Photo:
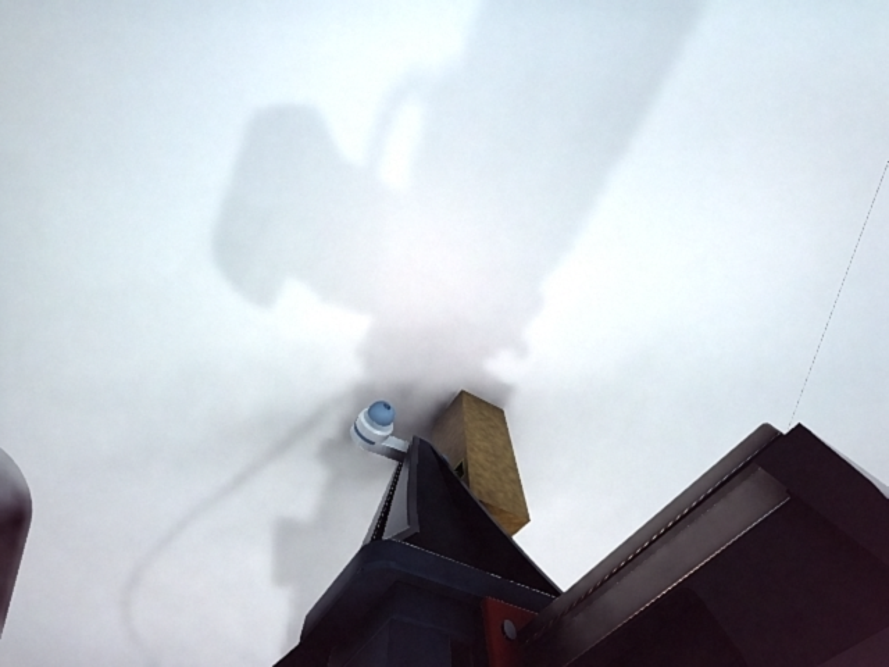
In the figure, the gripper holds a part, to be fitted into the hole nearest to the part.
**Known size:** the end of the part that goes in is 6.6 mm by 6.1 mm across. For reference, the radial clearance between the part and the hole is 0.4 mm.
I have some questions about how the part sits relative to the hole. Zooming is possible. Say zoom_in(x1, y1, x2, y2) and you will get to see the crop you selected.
zoom_in(350, 400, 490, 540)
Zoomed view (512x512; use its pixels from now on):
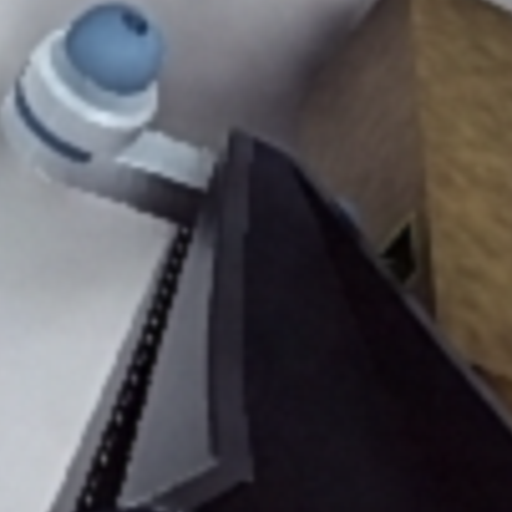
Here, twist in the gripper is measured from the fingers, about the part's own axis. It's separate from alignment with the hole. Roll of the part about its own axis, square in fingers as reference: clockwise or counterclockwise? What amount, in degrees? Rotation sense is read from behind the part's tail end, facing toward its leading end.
Hard to tell from this view: somewhere between 25 deg clockwise and 14 deg counterclockwise. A closer look or another angle would help.
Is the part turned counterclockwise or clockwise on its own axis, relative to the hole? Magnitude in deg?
Unclear from this view: somewhere between 4 deg clockwise and 35 deg counterclockwise. A closer look or another angle would help.
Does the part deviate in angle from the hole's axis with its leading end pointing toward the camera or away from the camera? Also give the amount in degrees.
3 deg away
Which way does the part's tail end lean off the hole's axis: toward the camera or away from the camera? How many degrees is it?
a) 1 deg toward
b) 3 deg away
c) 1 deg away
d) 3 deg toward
d
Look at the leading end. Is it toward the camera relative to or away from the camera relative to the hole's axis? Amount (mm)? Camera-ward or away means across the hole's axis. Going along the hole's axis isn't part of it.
2 mm away
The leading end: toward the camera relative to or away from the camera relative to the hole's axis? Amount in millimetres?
2 mm away
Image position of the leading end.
(346, 244)
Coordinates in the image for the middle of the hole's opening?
(396, 263)
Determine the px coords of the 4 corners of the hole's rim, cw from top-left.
(411, 219), (414, 272), (381, 309), (379, 255)
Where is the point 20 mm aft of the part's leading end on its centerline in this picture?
(191, 182)
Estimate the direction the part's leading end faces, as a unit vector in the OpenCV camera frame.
[0.84, 0.46, 0.30]
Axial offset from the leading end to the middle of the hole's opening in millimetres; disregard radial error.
6 mm
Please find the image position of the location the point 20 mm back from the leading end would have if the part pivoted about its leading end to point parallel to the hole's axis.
(189, 178)
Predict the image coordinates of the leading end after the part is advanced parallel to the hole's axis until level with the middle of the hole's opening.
(388, 262)
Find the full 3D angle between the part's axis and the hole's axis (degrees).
3
